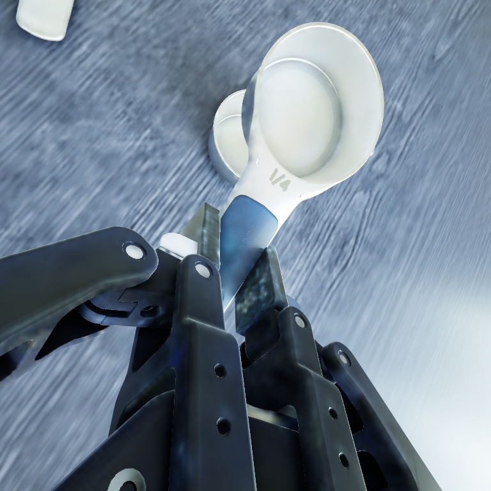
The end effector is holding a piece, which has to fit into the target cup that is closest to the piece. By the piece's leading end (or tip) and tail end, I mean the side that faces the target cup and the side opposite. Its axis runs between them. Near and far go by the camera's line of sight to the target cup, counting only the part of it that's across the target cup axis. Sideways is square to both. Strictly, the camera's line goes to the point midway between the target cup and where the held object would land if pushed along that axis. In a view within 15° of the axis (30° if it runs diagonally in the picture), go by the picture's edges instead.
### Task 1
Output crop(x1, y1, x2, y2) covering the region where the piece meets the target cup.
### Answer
crop(100, 10, 400, 310)
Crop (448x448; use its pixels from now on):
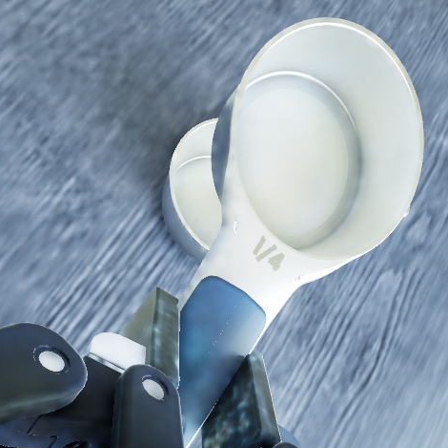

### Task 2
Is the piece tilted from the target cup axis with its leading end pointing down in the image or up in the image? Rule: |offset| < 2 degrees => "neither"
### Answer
up

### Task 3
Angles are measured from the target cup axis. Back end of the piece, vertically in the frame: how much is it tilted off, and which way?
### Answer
9°, down

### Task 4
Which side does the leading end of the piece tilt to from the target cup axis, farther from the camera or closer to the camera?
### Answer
farther

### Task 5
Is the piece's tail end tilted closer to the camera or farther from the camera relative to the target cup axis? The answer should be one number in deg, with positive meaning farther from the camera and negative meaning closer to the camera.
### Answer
-11

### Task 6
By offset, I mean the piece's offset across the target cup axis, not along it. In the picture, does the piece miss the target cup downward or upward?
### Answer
It misses downward in the picture.

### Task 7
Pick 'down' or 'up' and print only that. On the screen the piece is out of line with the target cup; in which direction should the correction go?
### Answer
up

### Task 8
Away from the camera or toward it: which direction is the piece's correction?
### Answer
Away from the camera.

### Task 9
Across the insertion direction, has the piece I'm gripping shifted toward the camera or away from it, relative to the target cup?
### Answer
It has shifted toward the camera.

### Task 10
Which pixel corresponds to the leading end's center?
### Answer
(289, 165)

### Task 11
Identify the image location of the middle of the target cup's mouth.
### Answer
(239, 189)

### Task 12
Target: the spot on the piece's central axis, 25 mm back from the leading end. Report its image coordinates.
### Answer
(335, 147)

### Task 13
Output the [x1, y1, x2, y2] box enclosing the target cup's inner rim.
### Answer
[173, 120, 298, 257]

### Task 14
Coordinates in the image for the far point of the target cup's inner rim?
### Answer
(282, 152)

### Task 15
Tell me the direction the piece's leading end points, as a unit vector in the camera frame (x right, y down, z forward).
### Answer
[-0.34, -0.21, 0.92]

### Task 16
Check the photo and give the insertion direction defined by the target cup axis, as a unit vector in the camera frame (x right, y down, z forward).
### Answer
[-0.38, 0.04, 0.92]

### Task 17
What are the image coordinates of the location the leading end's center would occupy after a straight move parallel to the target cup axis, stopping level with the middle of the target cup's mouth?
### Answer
(220, 222)

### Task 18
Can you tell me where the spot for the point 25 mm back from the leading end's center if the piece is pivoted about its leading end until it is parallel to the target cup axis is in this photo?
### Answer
(339, 124)
